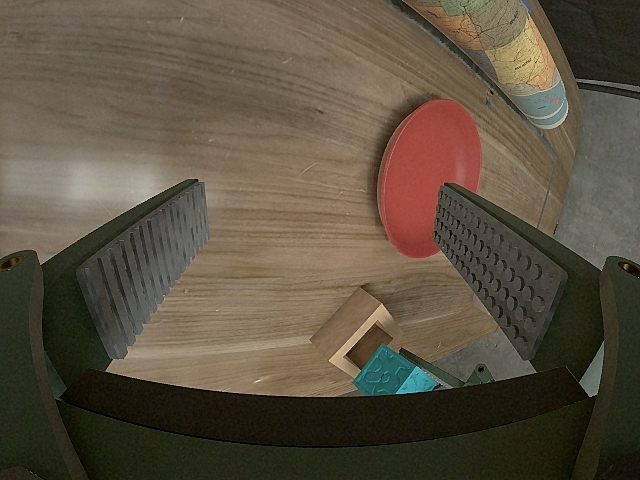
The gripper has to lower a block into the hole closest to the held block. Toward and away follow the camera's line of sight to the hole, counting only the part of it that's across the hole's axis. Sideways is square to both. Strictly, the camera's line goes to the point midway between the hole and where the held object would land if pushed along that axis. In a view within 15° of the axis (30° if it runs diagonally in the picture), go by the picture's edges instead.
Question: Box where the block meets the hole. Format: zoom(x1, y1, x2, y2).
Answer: zoom(310, 290, 430, 410)
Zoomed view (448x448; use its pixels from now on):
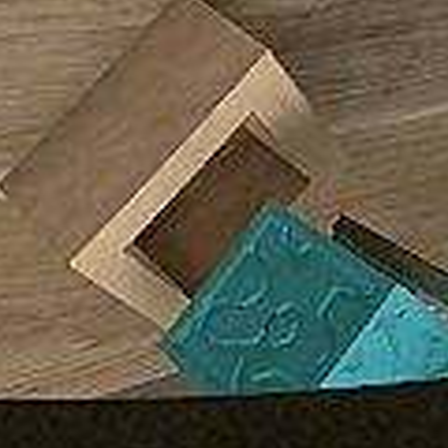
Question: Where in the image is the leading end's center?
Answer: [262, 304]
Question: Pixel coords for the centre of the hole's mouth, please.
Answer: [224, 214]
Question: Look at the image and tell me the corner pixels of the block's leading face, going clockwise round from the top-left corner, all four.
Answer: [269, 197], [357, 263], [254, 397], [155, 345]
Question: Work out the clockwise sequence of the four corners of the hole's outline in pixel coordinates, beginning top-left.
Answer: [252, 110], [312, 180], [197, 305], [122, 250]
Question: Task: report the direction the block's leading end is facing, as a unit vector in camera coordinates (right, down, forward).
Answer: [-0.46, -0.17, 0.87]
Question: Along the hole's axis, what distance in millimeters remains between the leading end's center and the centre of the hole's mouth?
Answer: 28 mm
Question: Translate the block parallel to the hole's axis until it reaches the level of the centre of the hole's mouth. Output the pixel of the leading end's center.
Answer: [200, 247]
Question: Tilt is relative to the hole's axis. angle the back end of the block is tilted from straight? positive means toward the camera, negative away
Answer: +12°
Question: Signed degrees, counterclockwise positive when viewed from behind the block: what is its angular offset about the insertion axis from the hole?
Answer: +4
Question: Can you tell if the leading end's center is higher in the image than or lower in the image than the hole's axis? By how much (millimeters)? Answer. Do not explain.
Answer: lower, 12 mm
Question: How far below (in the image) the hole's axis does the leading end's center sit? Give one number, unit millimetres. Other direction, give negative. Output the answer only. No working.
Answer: 12
